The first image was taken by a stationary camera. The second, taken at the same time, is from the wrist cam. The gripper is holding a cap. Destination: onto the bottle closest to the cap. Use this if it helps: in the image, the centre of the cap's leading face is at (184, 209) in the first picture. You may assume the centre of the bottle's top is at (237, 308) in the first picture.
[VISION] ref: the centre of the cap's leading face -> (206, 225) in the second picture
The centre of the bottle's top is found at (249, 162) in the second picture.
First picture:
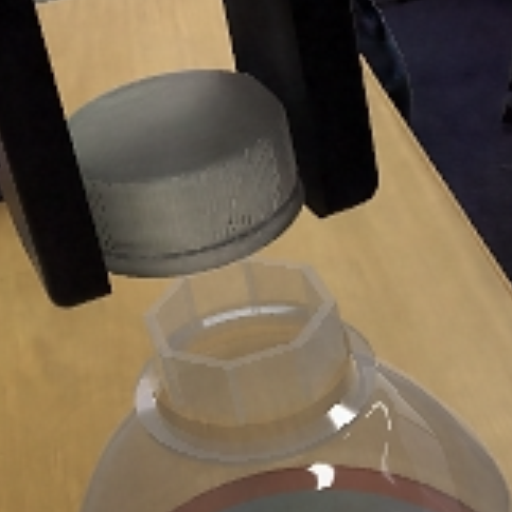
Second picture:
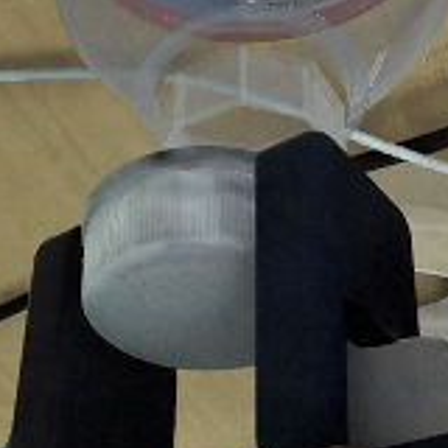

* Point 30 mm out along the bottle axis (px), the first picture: (189, 88)
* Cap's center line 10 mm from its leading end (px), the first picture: (168, 137)
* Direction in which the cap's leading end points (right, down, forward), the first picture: [0.24, 0.83, 0.50]
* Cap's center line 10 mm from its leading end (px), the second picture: (204, 296)
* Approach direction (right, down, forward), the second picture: [0.08, -0.81, 0.58]
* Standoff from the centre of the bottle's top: 12.5 mm
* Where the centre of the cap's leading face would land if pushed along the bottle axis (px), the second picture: (208, 145)
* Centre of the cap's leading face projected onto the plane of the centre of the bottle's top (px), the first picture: (203, 293)
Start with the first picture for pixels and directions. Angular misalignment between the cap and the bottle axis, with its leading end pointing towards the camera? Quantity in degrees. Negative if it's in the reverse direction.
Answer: -1
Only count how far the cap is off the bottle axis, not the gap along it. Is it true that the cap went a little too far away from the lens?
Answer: Yes
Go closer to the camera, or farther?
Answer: Closer.
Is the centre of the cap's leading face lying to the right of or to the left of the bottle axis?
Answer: Left
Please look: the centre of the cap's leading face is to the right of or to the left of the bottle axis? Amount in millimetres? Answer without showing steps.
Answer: 3.7 mm left
